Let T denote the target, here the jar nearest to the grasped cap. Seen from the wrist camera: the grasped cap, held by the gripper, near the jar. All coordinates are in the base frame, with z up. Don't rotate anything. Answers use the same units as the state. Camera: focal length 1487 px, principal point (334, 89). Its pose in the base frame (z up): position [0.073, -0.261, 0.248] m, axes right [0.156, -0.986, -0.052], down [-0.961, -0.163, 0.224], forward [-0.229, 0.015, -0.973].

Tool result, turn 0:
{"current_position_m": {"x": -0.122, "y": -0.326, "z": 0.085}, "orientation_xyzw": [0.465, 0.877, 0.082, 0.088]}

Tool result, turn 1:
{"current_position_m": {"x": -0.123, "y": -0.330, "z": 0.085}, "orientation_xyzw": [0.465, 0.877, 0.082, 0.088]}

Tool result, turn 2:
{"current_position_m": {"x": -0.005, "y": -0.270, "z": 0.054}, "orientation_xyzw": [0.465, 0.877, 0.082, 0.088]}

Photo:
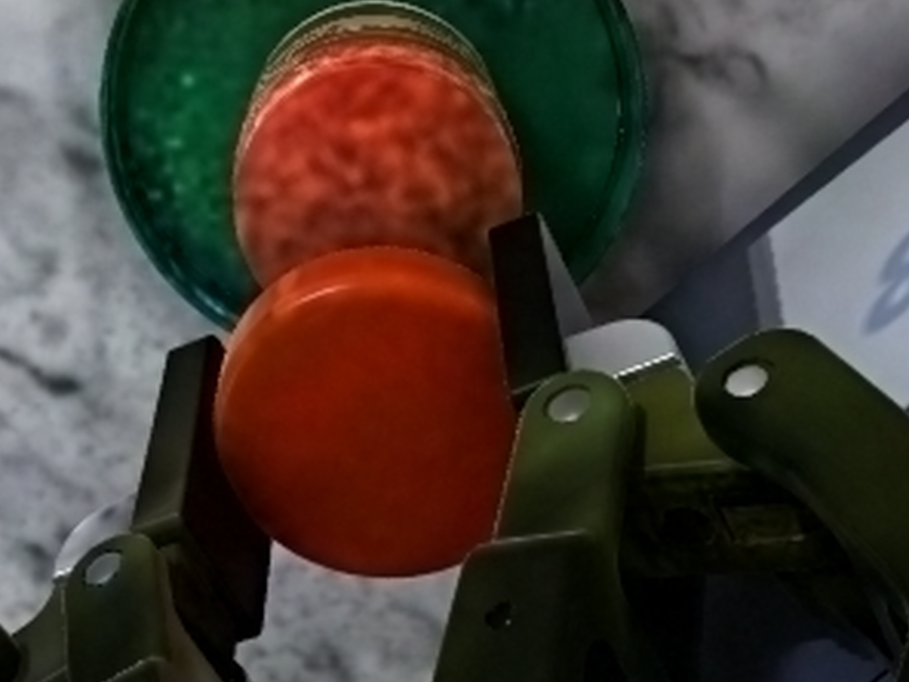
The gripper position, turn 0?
{"x": -0.122, "y": -0.326, "z": 0.085}
